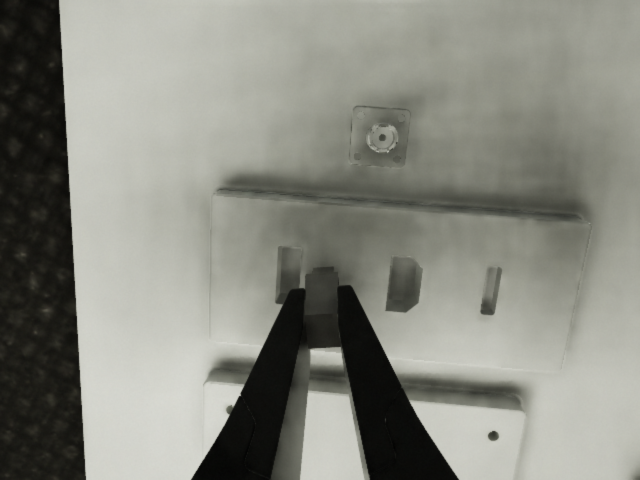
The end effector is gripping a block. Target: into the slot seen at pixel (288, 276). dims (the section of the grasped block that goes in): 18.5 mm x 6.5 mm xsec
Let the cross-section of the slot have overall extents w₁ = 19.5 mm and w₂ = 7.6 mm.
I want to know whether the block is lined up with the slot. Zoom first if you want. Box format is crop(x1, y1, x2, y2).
crop(230, 190, 390, 350)
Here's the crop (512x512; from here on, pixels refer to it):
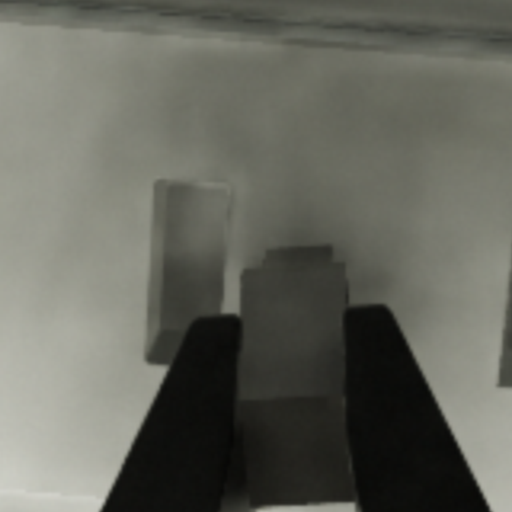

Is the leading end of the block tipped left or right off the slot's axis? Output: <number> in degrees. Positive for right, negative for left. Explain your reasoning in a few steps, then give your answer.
Leading end at (306, 334)
20 mm back along its center line: (299, 421)
If it were straight, that would be at (296, 415)
The difference has a component of 4.5 px right
At about 11.64 px/mm, that's 4.5 / 11.64 = 0.4 mm
Its tail end leans asin(0.4 / 20) = 1° that way, so its leading end points left
Final answer: -1

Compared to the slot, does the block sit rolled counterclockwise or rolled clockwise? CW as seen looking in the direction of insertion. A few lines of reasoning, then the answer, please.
Across its leading end, its midline runs from (273, 337) to (339, 332)
Matched to the slot, that would run from (273, 332) to (339, 337)
So it's rolled about 9° counterclockwise
Final answer: Counterclockwise

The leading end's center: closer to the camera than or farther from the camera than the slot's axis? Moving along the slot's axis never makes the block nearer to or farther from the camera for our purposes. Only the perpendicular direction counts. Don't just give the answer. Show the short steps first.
Leading end at (306, 334), slot at (187, 275)
Gap along the axis ≈ 2.0 mm
Pushed straight in, it lands at (307, 328)
Its miss has a component of 21.4 px farther from the camera
Scale that way ≈ 9.45 px/mm
Offset = 21.4 / 9.45 = 2.3 mm
Final answer: Farther

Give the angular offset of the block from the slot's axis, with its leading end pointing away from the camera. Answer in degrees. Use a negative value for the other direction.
-1

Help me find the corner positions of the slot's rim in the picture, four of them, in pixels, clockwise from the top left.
(154, 177), (230, 184), (218, 370), (144, 363)

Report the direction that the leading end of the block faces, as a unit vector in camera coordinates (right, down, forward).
[0.04, -0.26, 0.97]

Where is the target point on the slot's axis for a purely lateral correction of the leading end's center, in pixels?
(184, 281)
